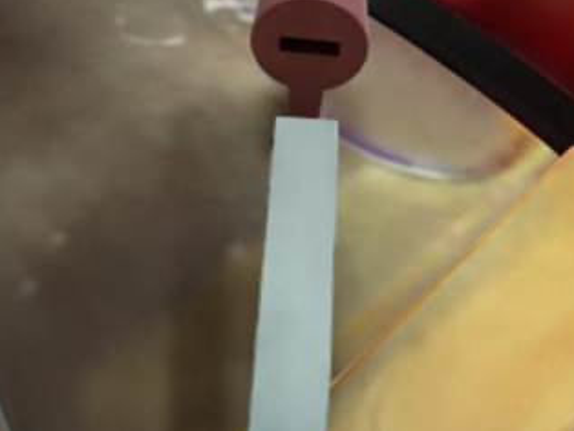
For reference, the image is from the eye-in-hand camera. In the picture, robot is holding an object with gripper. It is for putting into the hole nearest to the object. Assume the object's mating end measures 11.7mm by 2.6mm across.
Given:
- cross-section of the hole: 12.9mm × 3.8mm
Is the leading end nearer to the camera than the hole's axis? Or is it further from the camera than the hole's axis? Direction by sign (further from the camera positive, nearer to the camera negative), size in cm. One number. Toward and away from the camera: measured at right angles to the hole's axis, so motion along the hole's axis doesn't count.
0.21

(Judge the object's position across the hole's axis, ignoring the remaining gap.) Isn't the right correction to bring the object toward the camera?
Yes

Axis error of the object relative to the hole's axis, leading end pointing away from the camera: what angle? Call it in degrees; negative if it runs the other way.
-9.3

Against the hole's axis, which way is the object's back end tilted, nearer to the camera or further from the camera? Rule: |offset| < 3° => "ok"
further

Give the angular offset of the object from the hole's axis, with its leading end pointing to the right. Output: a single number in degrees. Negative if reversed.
-1.3
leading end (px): (305, 121)
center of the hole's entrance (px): (309, 46)
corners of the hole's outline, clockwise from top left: (278, 36), (341, 42), (339, 57), (278, 51)
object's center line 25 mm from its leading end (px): (300, 228)
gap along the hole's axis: 2.46 cm
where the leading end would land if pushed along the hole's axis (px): (311, 54)
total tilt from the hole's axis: 9.4°
